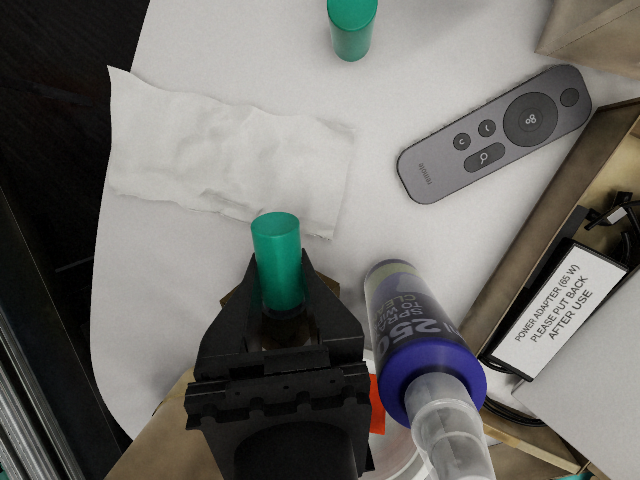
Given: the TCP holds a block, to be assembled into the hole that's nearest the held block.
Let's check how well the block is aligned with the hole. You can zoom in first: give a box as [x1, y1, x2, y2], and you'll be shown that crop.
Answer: [210, 210, 360, 360]
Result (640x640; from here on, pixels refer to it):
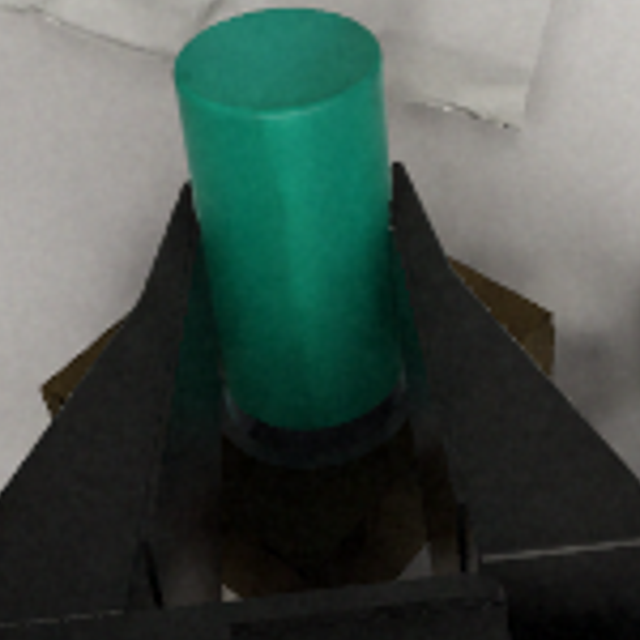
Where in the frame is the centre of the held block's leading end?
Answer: (314, 366)
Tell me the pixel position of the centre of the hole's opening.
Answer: (315, 378)
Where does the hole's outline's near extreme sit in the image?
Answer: (327, 453)
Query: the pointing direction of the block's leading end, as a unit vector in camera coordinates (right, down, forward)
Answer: [0.03, 0.83, 0.56]
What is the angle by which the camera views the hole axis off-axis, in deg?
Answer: 38°
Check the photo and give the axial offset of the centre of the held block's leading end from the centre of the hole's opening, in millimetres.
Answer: 3.7 mm
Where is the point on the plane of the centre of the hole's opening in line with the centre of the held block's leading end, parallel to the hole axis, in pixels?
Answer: (316, 380)
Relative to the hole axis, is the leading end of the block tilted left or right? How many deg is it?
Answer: left, 1°
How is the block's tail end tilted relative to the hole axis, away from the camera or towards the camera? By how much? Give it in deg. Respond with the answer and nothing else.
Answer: away, 8°
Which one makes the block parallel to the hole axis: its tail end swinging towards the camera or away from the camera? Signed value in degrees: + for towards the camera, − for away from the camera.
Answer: 8
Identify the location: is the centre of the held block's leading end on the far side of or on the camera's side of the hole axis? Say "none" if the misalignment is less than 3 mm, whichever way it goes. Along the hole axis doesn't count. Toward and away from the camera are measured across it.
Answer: none
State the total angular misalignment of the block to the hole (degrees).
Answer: 8°
